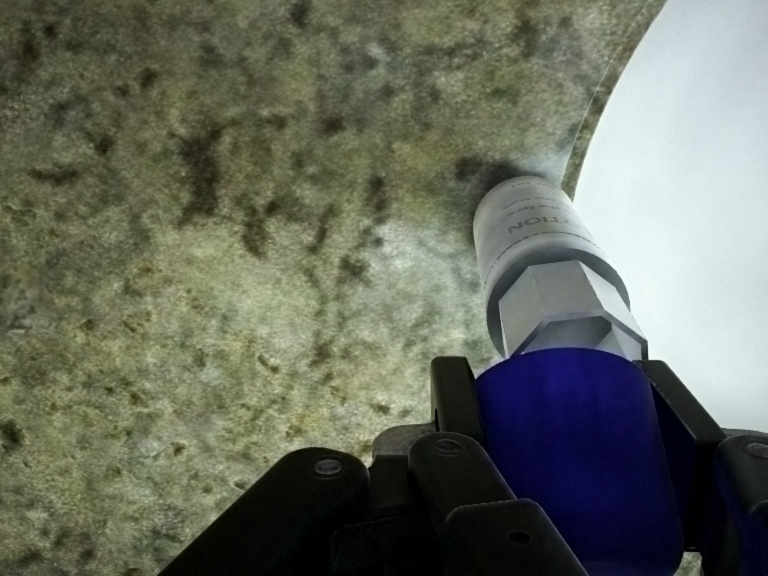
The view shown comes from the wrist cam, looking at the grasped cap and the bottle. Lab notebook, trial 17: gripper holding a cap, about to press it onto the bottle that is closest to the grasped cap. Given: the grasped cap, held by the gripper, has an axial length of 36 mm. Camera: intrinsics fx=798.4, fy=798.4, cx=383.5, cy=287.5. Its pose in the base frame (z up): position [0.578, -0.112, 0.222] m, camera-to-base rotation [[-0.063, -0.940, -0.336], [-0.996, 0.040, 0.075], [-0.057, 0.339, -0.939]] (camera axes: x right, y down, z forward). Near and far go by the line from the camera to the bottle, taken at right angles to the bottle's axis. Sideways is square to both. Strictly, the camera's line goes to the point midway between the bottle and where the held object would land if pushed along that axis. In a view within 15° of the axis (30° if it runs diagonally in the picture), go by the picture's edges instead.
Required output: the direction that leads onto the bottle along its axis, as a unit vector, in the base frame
[0.00, 0.00, -1.00]
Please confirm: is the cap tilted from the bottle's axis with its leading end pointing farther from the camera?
no
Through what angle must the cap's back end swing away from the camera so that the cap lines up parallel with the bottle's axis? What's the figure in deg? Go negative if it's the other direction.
-28
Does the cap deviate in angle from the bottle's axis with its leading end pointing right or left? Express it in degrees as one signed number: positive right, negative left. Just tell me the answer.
9
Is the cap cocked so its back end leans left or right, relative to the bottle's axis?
left
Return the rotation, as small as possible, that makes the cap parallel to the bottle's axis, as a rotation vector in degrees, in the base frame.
[0, 30, 0]
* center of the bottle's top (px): x=580, y=375
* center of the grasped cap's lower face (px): x=555, y=401
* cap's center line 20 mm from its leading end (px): x=569, y=496
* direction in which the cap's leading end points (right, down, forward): [0.02, -0.76, 0.65]
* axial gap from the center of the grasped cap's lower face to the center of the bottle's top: 12 mm
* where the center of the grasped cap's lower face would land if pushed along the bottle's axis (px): x=547, y=375
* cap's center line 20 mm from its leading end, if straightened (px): x=572, y=456
